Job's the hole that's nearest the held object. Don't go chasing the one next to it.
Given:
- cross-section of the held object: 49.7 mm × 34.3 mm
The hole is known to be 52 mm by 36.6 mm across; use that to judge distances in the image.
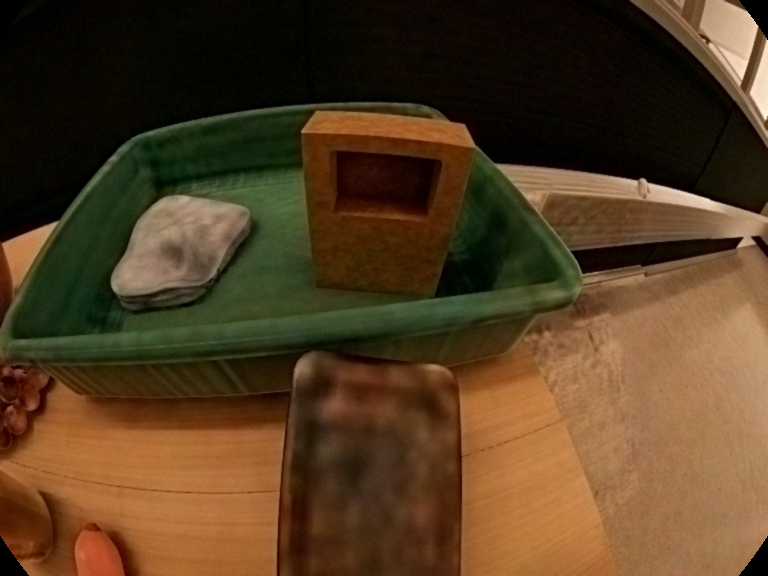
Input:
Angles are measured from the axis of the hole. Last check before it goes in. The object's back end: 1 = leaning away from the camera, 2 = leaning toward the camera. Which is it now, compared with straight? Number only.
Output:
1
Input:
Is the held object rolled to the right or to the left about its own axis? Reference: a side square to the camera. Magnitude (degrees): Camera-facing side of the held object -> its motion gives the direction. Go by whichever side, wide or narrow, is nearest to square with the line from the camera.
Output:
13.1° right
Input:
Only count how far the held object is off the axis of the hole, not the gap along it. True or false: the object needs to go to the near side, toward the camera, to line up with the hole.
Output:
True
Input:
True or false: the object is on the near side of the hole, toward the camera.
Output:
False
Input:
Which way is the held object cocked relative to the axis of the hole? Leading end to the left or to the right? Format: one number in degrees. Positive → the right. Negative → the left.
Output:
-1.9
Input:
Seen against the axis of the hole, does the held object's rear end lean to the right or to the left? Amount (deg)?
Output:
1.9° right
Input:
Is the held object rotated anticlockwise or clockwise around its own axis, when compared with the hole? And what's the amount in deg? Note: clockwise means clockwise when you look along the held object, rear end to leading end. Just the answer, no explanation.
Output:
12.1° clockwise
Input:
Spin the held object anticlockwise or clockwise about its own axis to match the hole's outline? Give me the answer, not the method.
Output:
anticlockwise
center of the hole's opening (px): (383, 187)
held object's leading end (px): (368, 372)
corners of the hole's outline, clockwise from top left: (329, 150), (443, 160), (430, 222), (330, 214)
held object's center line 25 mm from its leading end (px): (366, 446)
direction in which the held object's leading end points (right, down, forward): [0.02, -0.83, 0.56]
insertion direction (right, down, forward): [0.04, -0.75, 0.65]
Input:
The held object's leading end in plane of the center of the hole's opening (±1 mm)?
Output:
no
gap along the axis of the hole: 87 mm
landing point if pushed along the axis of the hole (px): (380, 216)
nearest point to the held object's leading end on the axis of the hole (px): (370, 346)
